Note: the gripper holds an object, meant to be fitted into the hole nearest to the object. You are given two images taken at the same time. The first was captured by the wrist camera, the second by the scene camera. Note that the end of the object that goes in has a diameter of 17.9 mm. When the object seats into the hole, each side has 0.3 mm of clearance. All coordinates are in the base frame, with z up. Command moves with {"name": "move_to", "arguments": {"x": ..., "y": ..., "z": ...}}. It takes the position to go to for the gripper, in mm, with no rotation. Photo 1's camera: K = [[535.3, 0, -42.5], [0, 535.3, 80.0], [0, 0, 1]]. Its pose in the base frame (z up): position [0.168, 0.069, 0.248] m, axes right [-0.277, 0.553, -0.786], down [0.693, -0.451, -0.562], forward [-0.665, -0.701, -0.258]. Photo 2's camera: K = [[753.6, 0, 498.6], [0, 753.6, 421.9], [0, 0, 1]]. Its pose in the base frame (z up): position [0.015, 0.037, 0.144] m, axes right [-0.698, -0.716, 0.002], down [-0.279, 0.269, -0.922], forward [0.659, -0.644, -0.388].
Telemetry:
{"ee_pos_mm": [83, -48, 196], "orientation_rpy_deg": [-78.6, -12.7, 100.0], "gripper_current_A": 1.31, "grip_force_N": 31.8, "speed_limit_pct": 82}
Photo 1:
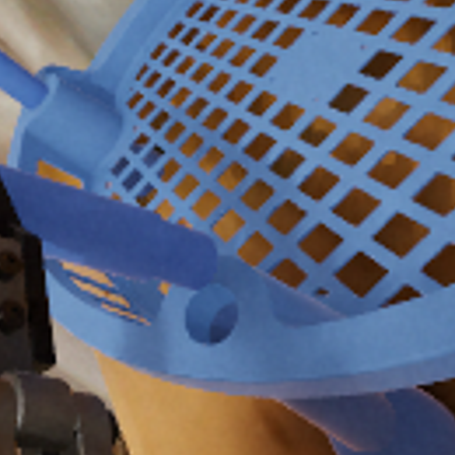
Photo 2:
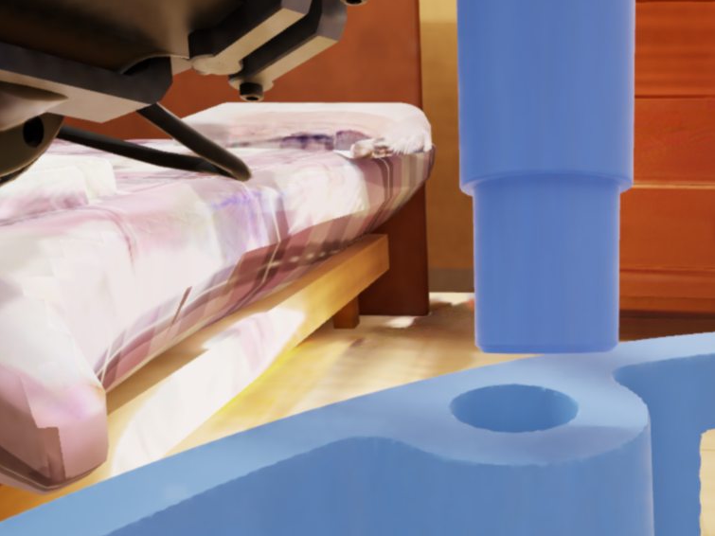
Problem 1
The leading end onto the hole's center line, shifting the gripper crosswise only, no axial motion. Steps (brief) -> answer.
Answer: Now at [83, -48, 196]
Move by [11, -5, 0]
x: 83 + 11 = 94
y: -48 - 5 = -53
z: 196 + 0 = 196
So: {"name": "move_to", "arguments": {"x": 94, "y": -53, "z": 196}}
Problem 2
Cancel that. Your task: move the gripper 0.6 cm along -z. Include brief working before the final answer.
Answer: Now at [83, -48, 196]
Move by [0, 0, -6]
x: 83 + 0 = 83
y: -48 + 0 = -48
z: 196 - 6 = 190
So: {"name": "move_to", "arguments": {"x": 83, "y": -48, "z": 190}}
